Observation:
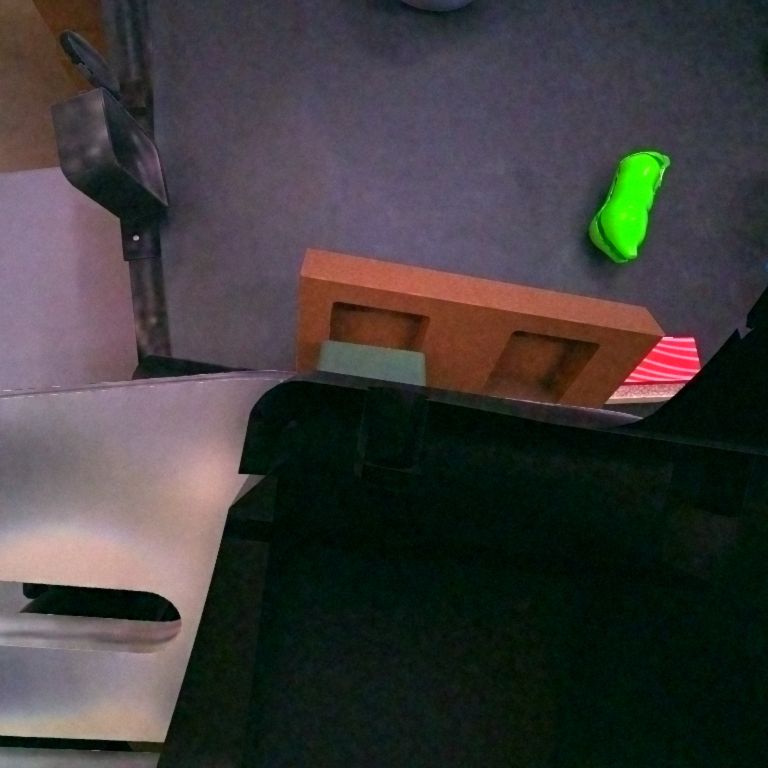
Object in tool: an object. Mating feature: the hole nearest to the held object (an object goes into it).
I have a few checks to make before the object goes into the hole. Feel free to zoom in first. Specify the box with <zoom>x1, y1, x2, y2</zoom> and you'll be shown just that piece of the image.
<zoom>280, 240, 500, 460</zoom>
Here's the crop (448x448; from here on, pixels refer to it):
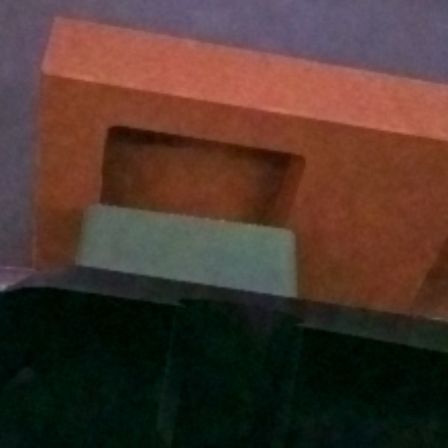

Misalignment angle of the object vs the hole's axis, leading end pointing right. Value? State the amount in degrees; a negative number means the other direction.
1
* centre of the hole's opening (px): (192, 216)
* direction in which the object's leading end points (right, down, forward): [0.04, -0.79, 0.62]
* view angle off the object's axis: 51°
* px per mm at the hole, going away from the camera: 3.7

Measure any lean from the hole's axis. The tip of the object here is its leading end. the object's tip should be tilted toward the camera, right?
no

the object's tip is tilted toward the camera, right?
yes
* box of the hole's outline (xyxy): [89, 123, 309, 293]
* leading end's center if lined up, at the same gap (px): (189, 274)

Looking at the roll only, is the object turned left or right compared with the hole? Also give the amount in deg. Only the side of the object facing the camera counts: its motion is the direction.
left, 2°

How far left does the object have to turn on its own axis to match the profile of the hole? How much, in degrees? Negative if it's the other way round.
-2

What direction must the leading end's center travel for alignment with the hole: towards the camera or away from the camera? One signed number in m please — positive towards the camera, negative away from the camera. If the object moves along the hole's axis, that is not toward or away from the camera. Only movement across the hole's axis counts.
0.002

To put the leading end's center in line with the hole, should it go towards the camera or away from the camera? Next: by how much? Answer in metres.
towards, 0.002 m

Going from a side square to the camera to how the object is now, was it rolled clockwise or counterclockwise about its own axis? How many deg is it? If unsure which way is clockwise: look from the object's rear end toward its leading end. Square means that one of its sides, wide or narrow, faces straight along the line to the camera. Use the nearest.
clockwise, 4°
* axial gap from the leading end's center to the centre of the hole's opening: 0.017 m
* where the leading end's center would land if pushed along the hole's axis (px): (182, 223)
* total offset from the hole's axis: 0.003 m
